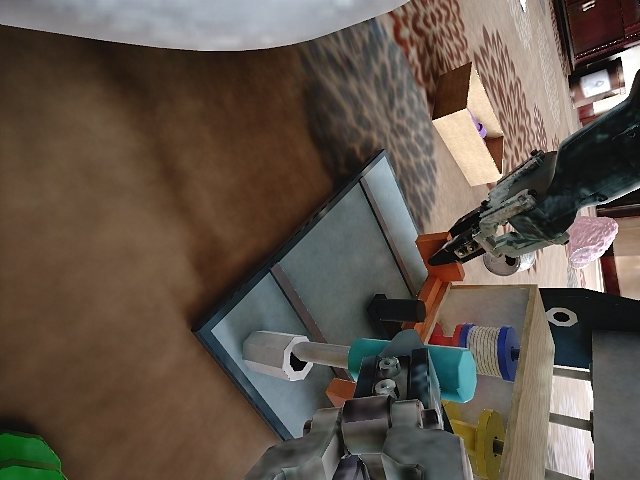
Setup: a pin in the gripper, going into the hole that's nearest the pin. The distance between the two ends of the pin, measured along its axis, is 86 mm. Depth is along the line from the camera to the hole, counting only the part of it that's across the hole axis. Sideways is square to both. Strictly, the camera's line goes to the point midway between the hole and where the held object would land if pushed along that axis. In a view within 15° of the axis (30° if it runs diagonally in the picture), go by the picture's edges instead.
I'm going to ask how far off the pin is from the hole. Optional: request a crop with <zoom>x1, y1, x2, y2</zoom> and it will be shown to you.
<zoom>260, 290, 360, 390</zoom>
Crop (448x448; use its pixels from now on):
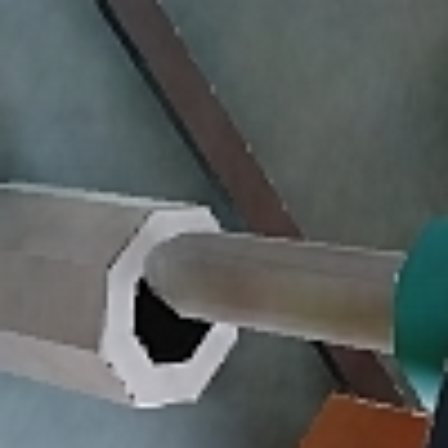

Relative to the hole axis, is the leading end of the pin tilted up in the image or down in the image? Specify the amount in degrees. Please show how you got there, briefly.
Leading end at (159, 267)
30 mm back along its center line: (361, 297)
If it were straight, that would be at (360, 302)
The difference has a component of 5.9 px up in the image
At about 10.46 px/mm, that's 5.9 / 10.46 = 0.6 mm
Its tail end leans asin(0.6 / 30) = 1° that way, so its leading end points down in the image
=> 1° down

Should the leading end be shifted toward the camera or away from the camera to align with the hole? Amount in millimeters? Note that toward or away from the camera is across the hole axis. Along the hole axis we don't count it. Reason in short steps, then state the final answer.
Leading end at (159, 267), hole at (175, 304)
Gap along the axis ≈ 2.7 mm
Pushed straight in, it lands at (143, 264)
Its miss has a component of 39.2 px toward the camera
Scale that way ≈ 6.2 px/mm
Offset = 39.2 / 6.2 = 6.3 mm
=> 6.3 mm away

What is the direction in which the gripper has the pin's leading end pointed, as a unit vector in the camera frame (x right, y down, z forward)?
[-0.73, 0.12, 0.67]

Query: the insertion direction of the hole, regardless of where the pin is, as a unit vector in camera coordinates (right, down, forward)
[-0.73, 0.10, 0.68]
